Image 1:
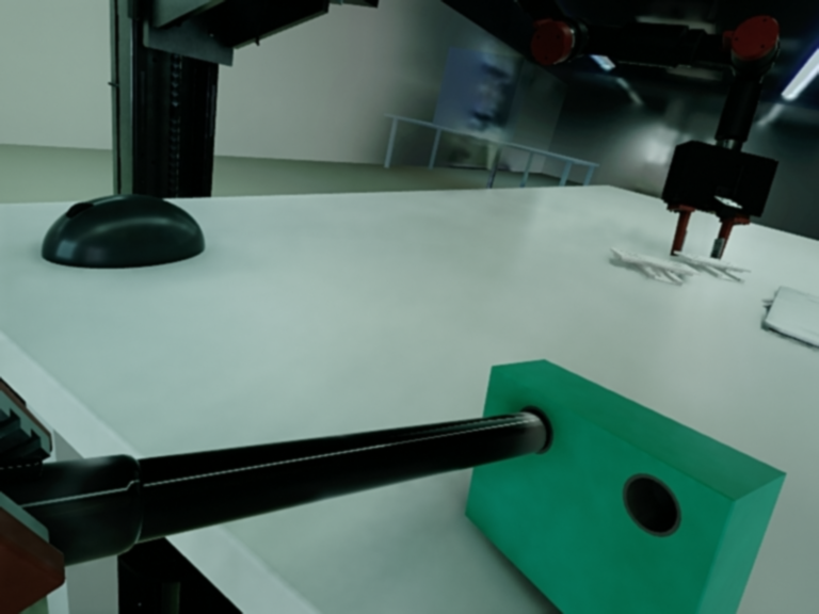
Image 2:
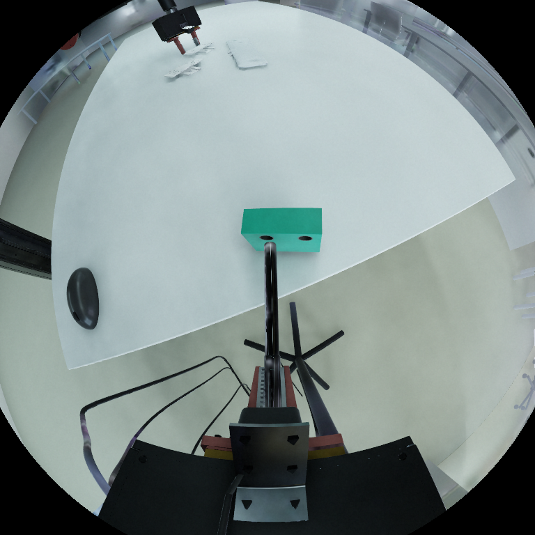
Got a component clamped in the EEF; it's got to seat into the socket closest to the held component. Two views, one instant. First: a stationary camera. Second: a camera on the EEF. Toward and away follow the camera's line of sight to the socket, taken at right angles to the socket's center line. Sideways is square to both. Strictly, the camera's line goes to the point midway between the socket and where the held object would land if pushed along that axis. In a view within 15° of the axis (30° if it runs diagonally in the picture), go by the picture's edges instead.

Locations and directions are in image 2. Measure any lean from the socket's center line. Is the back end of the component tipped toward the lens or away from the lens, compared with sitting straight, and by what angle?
Toward the lens, 9°

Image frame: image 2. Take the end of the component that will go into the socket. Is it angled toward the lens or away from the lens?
Away from the lens

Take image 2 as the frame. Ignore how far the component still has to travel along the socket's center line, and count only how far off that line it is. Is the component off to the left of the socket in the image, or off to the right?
It's off to the right.

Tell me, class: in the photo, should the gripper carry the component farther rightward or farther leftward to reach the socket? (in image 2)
It should carry it farther leftward.

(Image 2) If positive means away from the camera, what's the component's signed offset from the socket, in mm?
-4 mm

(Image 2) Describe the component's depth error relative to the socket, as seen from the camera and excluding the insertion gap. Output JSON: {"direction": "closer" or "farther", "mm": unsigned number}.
{"direction": "closer", "mm": 4}

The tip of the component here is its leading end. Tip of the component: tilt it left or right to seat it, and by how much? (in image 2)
Right by 5°
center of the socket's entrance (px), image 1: (534, 429)
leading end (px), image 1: (531, 432)
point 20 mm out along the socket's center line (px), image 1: (481, 442)
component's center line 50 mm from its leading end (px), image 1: (389, 456)
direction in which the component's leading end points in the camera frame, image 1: [0.74, 0.08, 0.66]
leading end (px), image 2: (270, 243)
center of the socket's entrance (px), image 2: (266, 237)
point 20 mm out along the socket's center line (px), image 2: (264, 258)
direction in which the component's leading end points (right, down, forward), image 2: [-0.01, -0.94, 0.35]
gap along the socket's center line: 6 mm
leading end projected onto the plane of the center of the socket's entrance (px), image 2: (270, 236)
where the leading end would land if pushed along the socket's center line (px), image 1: (547, 428)

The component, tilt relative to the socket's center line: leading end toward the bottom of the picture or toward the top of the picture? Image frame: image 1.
down

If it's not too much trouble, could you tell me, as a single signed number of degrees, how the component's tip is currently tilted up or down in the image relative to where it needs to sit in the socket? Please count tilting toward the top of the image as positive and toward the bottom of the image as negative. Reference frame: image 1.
-2°
